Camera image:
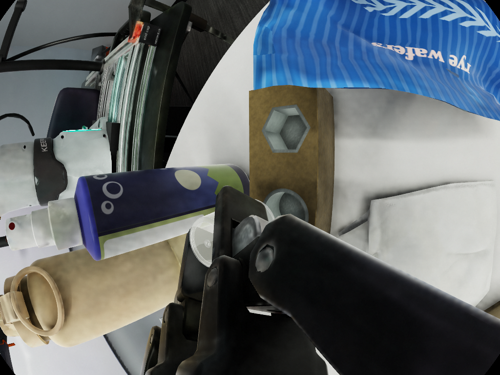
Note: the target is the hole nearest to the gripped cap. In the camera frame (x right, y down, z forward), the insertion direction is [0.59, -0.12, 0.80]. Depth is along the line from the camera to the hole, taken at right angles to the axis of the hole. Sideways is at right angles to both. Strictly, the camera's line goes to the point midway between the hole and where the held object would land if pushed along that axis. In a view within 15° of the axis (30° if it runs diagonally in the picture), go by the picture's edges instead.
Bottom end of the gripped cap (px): (251, 225)
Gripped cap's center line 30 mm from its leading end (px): (212, 241)
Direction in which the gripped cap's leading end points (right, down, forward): [0.53, -0.07, 0.85]
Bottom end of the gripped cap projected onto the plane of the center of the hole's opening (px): (280, 212)
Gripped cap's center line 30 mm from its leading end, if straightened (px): (207, 243)

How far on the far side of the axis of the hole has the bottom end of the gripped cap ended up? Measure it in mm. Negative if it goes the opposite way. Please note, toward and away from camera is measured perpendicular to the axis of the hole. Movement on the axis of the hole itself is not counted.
+1.7

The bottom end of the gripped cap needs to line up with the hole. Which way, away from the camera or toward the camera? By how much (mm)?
Toward, 1.7 mm

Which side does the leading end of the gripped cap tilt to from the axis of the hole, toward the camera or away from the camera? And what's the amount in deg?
Away, 6°

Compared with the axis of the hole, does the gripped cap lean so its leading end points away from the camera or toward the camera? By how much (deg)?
Away, 6°

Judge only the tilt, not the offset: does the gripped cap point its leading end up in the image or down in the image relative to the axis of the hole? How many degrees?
0°
